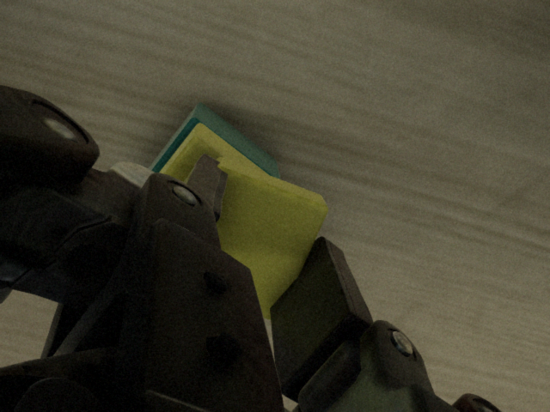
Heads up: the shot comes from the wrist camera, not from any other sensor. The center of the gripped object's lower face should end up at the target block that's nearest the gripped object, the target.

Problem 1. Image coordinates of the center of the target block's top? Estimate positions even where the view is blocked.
(200, 218)
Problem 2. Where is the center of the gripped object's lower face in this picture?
(247, 232)
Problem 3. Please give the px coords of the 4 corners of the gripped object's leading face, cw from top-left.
(217, 154), (323, 194), (274, 302), (174, 269)
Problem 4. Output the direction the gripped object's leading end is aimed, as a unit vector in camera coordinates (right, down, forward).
[-0.07, -0.31, 0.95]
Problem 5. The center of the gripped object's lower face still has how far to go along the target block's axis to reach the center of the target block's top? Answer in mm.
2 mm
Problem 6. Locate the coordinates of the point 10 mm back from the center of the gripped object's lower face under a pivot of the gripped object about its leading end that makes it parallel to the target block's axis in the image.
(248, 250)
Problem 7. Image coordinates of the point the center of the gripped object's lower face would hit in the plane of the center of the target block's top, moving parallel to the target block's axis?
(247, 229)
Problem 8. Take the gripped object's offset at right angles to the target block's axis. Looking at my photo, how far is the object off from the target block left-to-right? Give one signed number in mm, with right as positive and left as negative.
+12 mm
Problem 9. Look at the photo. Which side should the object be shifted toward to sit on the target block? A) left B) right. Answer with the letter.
A
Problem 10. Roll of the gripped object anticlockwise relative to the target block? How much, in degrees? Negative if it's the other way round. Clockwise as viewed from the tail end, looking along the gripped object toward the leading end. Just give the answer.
17
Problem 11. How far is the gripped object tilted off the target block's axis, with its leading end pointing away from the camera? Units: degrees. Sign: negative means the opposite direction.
4
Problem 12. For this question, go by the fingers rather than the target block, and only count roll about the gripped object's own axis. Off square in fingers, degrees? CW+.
-15°
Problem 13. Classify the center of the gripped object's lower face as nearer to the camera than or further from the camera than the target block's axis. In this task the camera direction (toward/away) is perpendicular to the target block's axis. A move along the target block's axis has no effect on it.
further
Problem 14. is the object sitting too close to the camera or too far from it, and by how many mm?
too far from the camera, 2 mm
